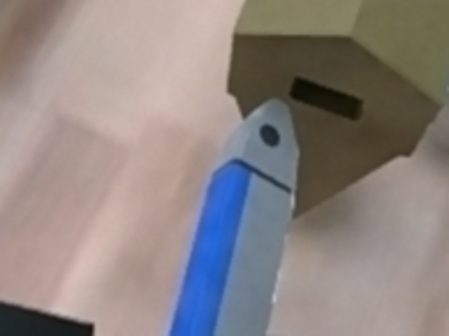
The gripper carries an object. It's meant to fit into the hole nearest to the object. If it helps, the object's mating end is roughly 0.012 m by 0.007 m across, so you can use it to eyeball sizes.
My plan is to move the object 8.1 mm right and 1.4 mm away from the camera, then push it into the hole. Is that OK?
No. Swing the object's tail end 7° left and 12° away from the camera, pivoting on its leading end. Turn it 27° counterclockwise, as seen from its tail end. Then make that move, and push it straight in.
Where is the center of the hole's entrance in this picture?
(326, 99)
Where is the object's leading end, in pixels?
(271, 108)
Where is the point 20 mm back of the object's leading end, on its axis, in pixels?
(247, 210)
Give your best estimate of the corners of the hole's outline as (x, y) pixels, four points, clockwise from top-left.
(293, 75), (367, 101), (358, 122), (287, 97)
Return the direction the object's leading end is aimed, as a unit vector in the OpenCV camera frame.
[0.20, -0.85, 0.50]
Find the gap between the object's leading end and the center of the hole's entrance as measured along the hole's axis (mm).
5.9
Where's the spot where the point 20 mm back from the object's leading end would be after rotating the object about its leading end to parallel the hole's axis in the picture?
(229, 216)
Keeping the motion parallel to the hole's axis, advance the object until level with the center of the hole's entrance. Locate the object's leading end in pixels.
(282, 78)
